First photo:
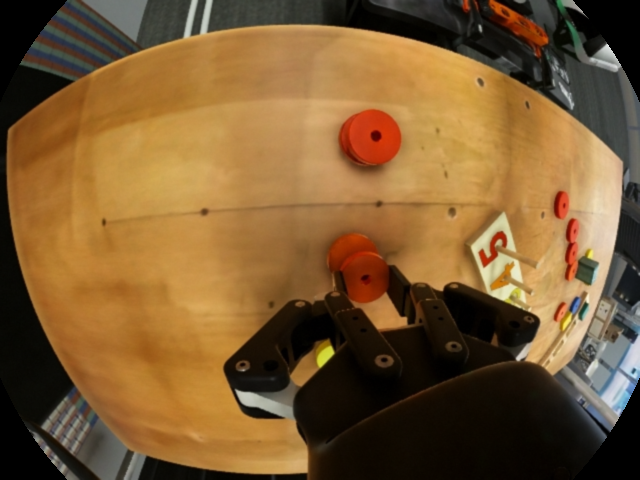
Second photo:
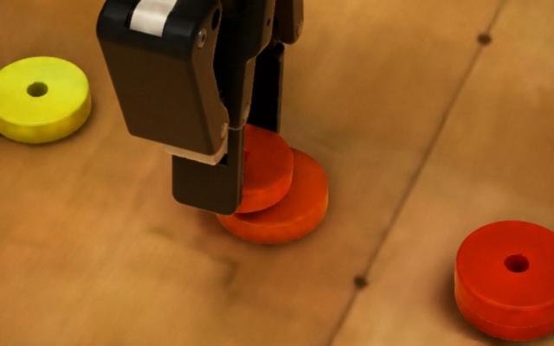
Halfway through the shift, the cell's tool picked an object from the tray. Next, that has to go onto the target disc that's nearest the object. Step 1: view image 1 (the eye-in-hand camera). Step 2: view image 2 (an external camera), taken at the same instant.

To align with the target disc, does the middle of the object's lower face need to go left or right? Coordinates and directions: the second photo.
Right
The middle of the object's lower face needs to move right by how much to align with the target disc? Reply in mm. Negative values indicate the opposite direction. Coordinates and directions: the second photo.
+11.2
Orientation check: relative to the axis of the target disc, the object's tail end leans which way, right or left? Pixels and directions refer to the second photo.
Right
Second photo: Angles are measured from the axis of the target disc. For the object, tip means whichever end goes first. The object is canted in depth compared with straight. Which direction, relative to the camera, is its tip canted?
Toward the camera
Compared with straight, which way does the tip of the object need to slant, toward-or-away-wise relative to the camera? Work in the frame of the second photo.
Away from the camera
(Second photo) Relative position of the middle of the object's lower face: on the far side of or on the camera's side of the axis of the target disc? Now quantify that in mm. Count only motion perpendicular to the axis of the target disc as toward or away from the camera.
1.3 mm to the camera's side
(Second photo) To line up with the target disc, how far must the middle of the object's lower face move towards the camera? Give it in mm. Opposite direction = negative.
-1.3
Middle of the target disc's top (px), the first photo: x=354, y=261
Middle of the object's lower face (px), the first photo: x=363, y=275
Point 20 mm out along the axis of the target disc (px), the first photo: x=362, y=271
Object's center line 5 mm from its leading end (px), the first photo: x=365, y=277
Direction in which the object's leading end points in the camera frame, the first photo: [-0.02, -0.20, 0.98]
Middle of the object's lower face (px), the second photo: x=235, y=176
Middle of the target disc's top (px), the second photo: x=270, y=183
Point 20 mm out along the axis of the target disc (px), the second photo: x=269, y=139
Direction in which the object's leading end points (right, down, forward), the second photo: [-0.09, 0.76, 0.65]
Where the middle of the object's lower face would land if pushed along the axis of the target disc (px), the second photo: x=236, y=187
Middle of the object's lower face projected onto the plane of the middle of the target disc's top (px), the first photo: x=361, y=272
